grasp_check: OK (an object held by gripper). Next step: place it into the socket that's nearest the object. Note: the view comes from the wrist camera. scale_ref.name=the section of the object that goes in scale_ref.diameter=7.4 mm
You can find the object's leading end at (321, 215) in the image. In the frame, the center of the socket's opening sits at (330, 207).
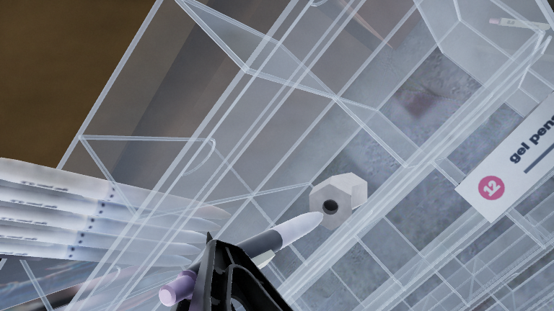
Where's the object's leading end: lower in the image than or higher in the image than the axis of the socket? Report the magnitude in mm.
Lower, 2.2 mm
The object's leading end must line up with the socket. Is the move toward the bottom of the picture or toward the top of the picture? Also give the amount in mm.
Up, 2.2 mm
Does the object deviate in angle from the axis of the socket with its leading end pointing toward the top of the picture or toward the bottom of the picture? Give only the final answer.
Down
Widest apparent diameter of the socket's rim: 16 px
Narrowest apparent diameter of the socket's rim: 15 px
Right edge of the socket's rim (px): (338, 207)
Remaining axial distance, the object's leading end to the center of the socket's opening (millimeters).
Can't tell exactly when looking along the axis: roughly 0 to 28 mm. A look from the side would help.
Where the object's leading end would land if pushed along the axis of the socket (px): (322, 210)
